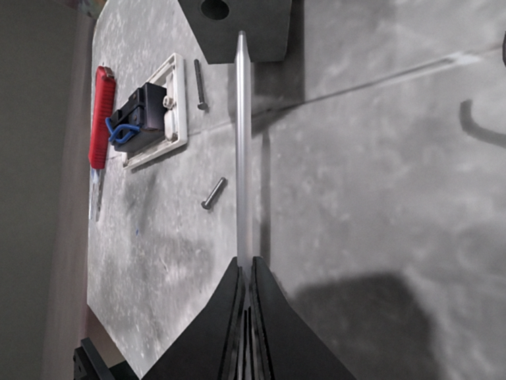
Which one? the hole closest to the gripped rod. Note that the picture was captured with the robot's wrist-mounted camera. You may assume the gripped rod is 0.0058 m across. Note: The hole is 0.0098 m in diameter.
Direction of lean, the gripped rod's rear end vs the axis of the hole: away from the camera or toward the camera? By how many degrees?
4 degrees away

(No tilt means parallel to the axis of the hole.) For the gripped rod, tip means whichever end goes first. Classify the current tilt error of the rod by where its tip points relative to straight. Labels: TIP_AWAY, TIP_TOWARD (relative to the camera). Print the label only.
TIP_TOWARD

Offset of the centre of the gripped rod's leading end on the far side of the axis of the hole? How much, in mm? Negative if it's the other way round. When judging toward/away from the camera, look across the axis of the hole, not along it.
0

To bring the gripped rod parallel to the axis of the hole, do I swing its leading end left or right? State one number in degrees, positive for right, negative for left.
1

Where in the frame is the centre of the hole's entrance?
(215, 9)

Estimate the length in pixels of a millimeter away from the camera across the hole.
2.2

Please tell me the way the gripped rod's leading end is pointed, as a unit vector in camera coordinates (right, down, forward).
[-0.01, -1.00, -0.05]

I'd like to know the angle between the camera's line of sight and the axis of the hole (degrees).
52

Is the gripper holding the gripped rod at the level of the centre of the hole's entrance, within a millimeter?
no

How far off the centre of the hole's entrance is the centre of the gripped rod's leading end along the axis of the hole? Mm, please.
7 mm

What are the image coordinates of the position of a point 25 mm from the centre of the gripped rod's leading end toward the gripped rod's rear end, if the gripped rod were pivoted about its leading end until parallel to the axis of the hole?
(242, 102)

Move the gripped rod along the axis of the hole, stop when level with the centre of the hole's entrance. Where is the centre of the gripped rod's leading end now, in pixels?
(241, 11)
